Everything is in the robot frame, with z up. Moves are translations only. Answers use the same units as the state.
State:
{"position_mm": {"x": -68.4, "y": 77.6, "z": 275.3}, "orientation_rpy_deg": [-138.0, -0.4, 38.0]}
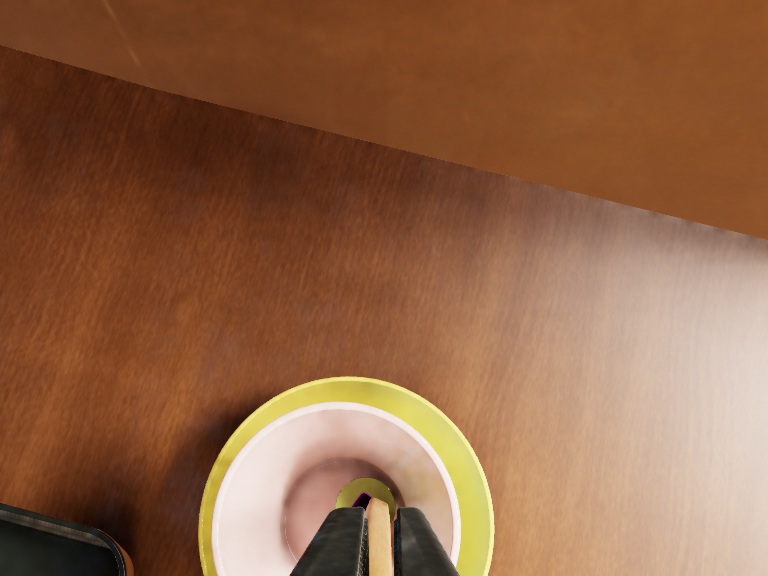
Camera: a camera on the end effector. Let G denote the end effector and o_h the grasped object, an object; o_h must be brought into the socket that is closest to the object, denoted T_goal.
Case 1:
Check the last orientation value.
[-138.0, -0.4, 38.0]
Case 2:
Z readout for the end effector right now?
275.3
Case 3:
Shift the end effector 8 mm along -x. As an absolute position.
{"x": -76.4, "y": 77.6, "z": 275.3}
